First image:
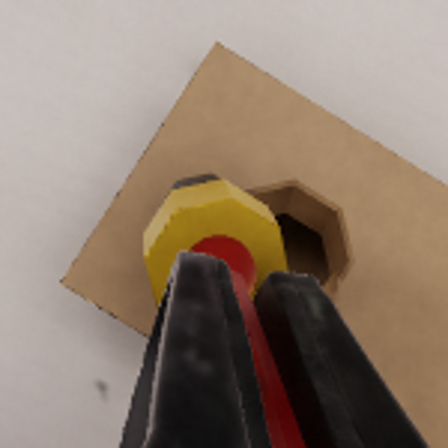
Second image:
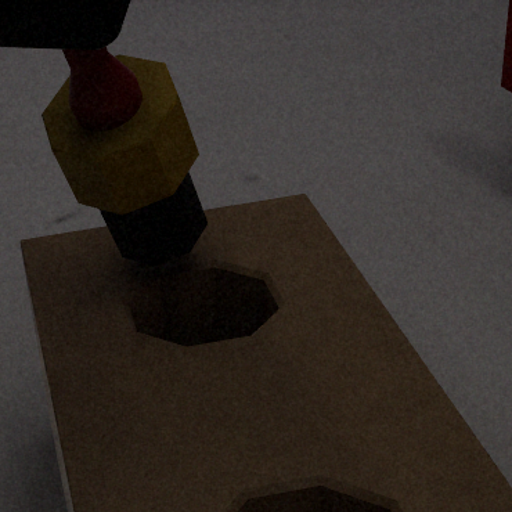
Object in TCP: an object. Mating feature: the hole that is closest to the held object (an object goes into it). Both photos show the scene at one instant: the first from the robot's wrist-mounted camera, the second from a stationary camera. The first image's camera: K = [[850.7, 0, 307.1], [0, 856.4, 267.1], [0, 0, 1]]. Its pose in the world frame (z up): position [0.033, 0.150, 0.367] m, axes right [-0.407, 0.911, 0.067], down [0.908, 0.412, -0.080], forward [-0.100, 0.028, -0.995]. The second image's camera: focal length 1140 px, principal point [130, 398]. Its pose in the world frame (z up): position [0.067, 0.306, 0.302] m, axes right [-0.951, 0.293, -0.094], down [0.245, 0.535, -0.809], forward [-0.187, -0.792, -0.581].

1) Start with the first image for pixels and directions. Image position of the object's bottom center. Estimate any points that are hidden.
[203, 217]

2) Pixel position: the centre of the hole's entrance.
[283, 249]

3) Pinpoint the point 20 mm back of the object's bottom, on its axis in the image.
[212, 249]

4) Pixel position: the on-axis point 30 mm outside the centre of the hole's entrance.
[291, 230]

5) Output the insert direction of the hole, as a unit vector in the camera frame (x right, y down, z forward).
[-0.07, 0.08, 0.99]

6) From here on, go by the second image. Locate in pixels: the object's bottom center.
[160, 228]

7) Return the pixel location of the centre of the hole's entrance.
[202, 300]

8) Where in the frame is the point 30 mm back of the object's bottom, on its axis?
[108, 105]

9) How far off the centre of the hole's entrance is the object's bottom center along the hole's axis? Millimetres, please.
6 mm

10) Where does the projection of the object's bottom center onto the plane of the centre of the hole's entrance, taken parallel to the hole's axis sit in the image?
[163, 260]

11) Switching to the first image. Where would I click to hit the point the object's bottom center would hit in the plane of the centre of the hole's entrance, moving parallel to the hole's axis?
[205, 222]

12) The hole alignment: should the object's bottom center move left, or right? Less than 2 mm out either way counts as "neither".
Right

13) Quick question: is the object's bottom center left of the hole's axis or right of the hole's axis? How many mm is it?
Left, 15 mm

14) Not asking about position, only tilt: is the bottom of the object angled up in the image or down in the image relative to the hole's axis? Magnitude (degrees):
Up, 23 deg

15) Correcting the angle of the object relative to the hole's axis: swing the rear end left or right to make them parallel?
Left

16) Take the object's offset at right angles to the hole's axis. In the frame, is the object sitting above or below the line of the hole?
Above
